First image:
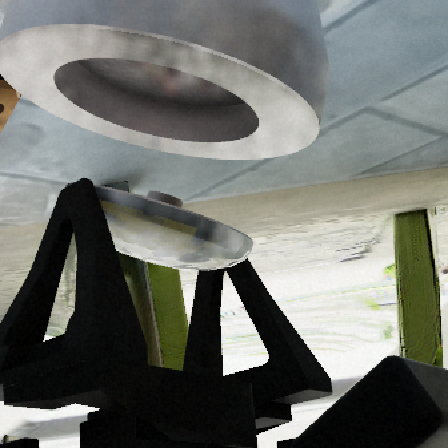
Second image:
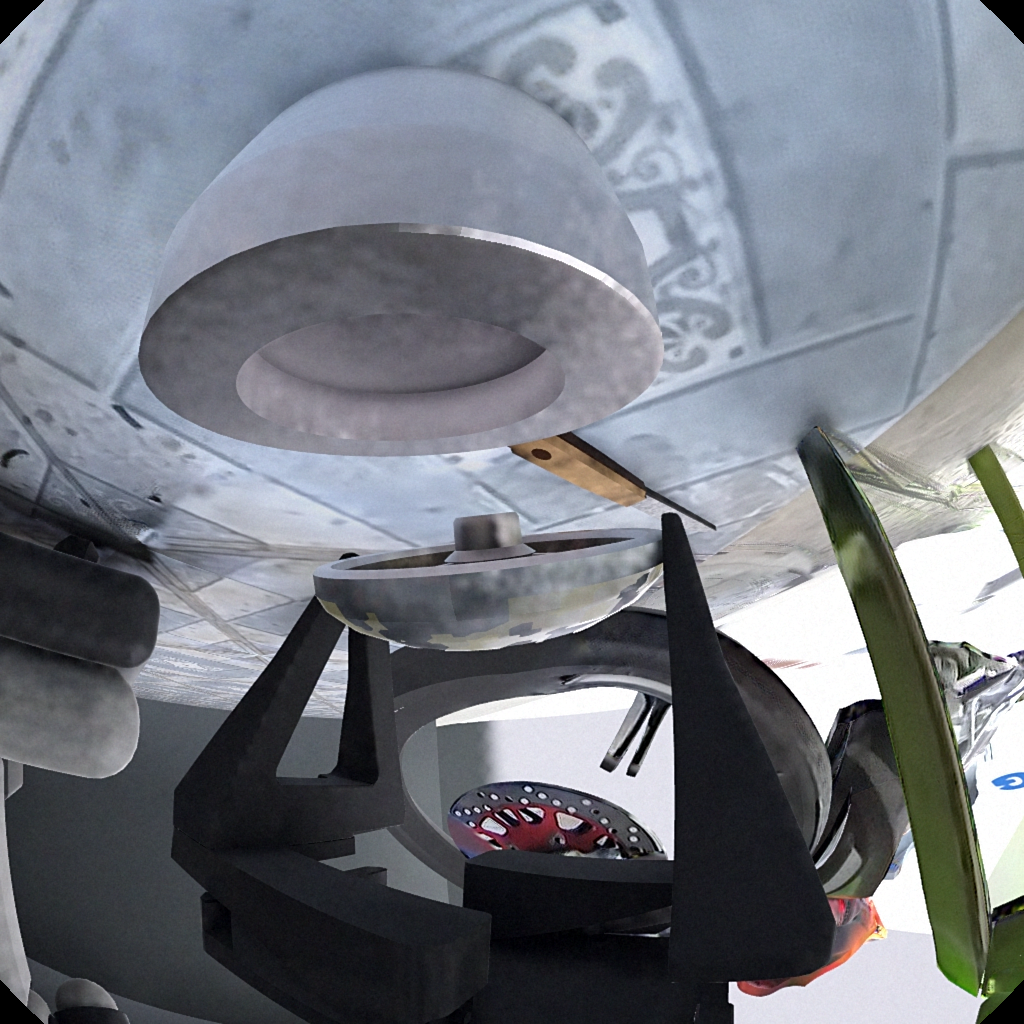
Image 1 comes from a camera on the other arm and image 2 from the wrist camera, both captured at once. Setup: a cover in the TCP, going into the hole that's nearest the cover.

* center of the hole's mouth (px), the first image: (156, 105)
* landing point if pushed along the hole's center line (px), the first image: (182, 124)
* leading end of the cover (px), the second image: (485, 514)
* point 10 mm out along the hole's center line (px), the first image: (150, 129)
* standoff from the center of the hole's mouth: 30 mm

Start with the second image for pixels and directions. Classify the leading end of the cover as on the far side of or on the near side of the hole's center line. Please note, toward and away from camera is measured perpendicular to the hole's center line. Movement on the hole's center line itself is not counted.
near side
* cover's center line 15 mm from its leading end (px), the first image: (154, 232)
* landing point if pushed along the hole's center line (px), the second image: (479, 385)

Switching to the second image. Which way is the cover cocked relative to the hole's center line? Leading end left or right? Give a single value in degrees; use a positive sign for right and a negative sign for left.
-4

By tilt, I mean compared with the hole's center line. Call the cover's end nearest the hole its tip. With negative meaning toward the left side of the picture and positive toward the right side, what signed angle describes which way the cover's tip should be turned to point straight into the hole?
+4°
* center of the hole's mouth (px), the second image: (400, 396)

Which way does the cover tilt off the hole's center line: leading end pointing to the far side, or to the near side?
near side

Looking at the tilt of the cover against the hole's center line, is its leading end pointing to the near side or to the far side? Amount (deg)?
6° to the near side
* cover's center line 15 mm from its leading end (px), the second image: (493, 582)
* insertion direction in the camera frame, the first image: [0.21, -0.96, 0.17]
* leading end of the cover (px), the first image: (166, 196)
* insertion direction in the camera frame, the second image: [-0.06, -0.99, 0.12]

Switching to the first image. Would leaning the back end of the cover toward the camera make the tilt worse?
No

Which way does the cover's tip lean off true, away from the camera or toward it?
Toward

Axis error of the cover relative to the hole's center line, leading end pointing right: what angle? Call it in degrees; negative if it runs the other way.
+4

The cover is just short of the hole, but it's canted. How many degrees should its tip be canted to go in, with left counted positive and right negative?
+4°
